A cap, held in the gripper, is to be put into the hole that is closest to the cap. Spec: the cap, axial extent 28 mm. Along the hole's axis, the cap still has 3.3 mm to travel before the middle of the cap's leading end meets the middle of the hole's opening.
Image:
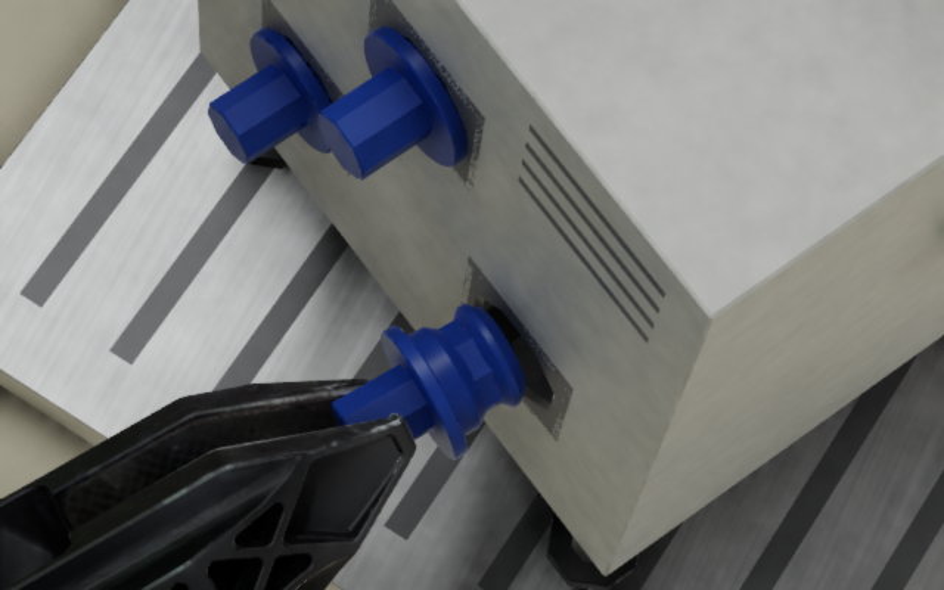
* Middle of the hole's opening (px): (513, 353)
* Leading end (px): (502, 347)
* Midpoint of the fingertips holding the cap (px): (397, 412)
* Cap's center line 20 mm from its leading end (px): (392, 410)
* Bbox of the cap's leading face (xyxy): [474, 300, 530, 395]
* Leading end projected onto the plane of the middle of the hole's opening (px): (519, 336)
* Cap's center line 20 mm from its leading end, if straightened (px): (398, 418)
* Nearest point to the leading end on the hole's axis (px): (497, 364)
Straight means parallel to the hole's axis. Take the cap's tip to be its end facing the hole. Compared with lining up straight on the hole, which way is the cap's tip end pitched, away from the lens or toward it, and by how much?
Toward the lens, 5°
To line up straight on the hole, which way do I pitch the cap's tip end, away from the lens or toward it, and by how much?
Away from the lens, 5°
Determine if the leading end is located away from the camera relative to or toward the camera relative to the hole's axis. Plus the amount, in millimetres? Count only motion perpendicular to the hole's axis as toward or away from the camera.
Toward, 8 mm
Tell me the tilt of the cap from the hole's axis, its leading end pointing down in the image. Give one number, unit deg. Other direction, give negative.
4
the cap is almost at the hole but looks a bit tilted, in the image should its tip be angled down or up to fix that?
its tip should be angled up.
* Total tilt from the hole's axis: 7 degrees
